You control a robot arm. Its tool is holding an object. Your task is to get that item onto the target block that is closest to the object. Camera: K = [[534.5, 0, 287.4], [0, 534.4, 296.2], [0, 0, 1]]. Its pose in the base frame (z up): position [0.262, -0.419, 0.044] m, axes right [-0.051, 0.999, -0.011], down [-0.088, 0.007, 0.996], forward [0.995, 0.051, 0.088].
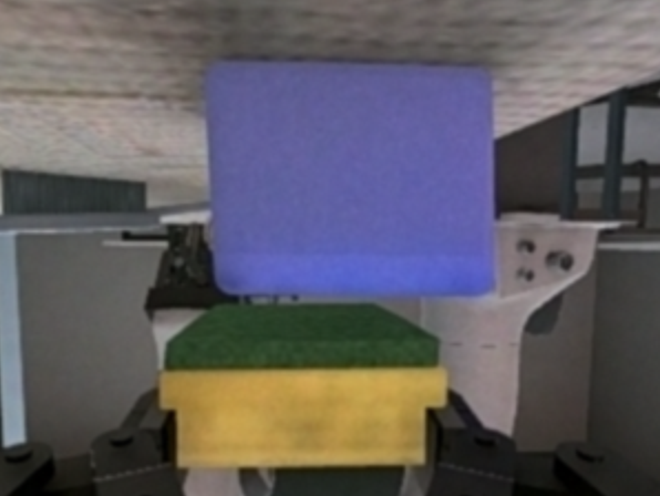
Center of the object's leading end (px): (297, 316)
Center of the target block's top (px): (341, 288)
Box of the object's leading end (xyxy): [161, 302, 444, 342]
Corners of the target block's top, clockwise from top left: (234, 280), (419, 282), (501, 299), (220, 297)
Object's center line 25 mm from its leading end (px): (298, 391)
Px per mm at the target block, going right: 3.3
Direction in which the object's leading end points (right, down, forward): [-0.01, -1.00, -0.08]
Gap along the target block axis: 10.3 mm
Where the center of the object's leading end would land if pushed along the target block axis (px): (298, 285)
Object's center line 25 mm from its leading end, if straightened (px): (296, 391)
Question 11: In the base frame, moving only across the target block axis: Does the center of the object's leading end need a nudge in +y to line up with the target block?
Yes
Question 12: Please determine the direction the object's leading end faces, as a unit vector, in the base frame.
[0.01, -0.02, -1.00]
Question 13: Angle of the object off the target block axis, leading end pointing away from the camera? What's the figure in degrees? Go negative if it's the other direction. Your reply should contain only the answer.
+0.5
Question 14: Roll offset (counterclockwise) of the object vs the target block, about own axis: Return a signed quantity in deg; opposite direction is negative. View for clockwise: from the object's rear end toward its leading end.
+2.5
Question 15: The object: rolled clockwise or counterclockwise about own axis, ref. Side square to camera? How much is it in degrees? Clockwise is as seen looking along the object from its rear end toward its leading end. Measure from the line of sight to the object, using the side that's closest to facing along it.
Clockwise, 1.4 deg
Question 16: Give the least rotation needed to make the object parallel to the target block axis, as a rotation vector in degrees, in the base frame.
[1, 1, 0]
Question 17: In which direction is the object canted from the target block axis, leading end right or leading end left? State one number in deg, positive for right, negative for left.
-1.3
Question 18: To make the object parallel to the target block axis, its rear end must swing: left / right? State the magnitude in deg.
Left, 1.3 deg
